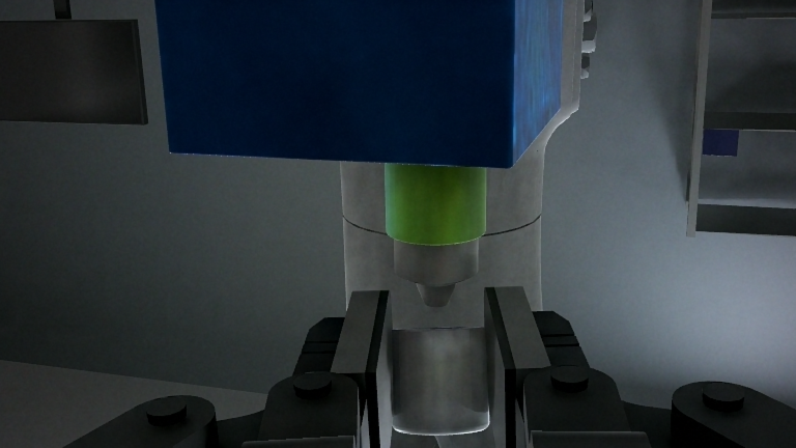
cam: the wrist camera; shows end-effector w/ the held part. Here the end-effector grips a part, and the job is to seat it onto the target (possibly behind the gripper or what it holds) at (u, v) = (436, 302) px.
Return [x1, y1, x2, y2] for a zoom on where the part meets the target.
[340, 220, 550, 430]
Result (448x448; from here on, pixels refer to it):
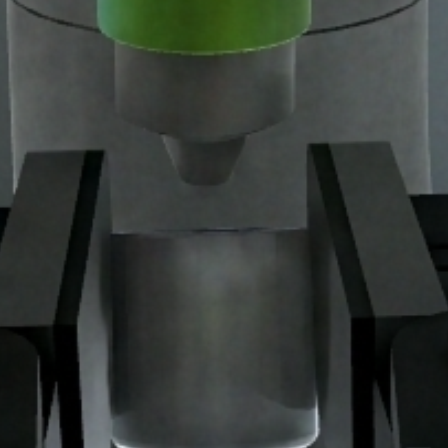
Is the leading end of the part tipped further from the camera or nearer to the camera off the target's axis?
Further
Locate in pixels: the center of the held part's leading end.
(208, 230)
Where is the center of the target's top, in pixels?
(205, 176)
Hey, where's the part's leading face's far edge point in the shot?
(208, 228)
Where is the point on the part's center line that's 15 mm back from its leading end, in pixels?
(213, 405)
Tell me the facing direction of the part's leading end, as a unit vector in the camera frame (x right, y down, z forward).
[-0.03, -0.99, 0.10]
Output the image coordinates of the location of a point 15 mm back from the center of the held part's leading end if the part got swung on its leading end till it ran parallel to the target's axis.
(209, 386)
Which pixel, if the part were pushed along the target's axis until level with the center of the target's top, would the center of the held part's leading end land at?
(207, 176)
